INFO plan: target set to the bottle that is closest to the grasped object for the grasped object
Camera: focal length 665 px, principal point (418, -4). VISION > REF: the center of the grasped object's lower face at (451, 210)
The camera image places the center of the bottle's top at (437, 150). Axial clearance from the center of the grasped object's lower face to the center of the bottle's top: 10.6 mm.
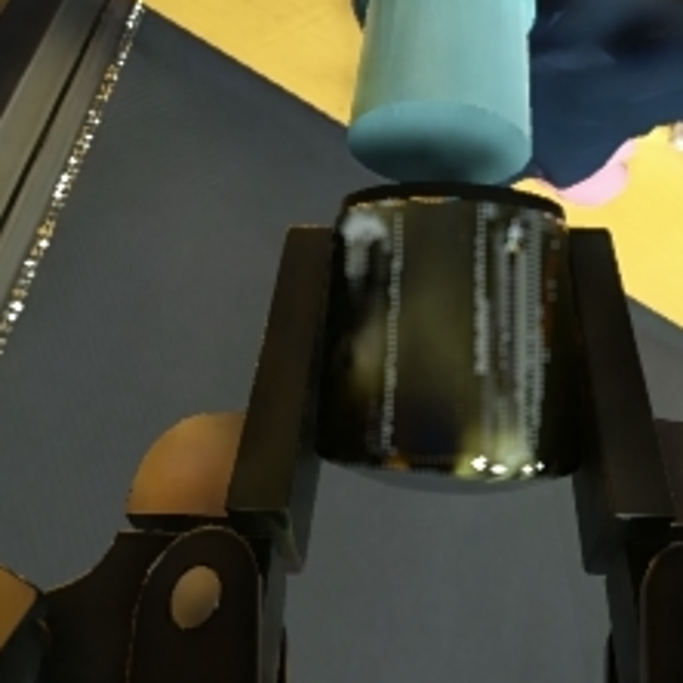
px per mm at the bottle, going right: 5.8
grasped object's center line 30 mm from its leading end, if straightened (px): (444, 428)
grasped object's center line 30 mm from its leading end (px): (444, 430)

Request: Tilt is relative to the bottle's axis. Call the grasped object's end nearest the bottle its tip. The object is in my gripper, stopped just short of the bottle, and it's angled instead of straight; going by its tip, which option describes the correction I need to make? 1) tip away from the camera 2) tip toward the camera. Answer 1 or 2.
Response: 1
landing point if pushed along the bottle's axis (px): (453, 151)
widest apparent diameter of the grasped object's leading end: 225 px
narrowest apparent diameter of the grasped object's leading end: 56 px
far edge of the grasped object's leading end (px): (449, 234)
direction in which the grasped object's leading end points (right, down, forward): [0.06, -0.85, 0.52]
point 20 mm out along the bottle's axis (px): (431, 269)
